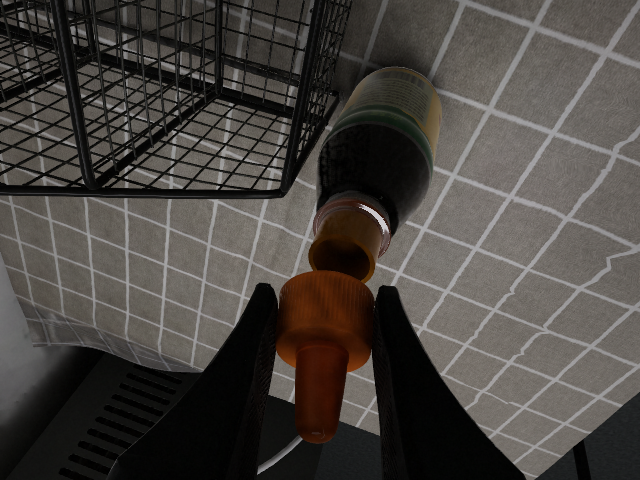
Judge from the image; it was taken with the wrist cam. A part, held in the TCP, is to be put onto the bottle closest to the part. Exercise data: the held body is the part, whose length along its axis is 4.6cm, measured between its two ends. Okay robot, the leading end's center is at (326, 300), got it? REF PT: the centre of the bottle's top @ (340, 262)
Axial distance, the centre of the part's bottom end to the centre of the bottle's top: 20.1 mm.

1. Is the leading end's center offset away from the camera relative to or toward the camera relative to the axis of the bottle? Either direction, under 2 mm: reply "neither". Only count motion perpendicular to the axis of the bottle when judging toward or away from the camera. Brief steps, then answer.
Leading end at (326, 300), bottle at (340, 262)
Gap along the axis ≈ 20.1 mm
Pushed straight on, it lands at (340, 262)
Its miss has a component of 0.5 px away from the camera
Scale that way ≈ 2.04 px/mm
Offset = 0.5 / 2.04 = 0.2 mm
Answer: neither
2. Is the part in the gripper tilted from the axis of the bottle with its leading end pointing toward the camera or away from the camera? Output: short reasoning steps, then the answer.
If it were straight, the part would be seen about 47° from end-on
It's seen about 54° from end-on
Its tail end leans 54 - 47 = 7° away from the camera, so its leading end points toward the camera
Answer: toward
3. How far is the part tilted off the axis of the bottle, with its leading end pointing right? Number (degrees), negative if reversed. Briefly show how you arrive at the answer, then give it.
Leading end at (326, 300)
30 mm back along its center line: (319, 384)
If it were straight, that would be at (301, 373)
The difference has a component of 21.2 px right
At about 3.51 px/mm, that's 21.2 / 3.51 = 6.0 mm
Its tail end leans asin(6.0 / 30) = 12° that way, so its leading end points left
Answer: -12
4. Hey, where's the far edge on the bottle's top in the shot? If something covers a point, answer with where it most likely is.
(332, 285)
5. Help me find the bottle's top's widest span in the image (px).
68
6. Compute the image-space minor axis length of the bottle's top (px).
51
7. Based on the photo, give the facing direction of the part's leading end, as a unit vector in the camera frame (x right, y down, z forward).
[0.08, -0.72, 0.69]
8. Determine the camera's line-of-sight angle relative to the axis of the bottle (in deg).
42
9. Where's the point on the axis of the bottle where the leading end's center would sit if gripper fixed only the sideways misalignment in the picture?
(327, 299)
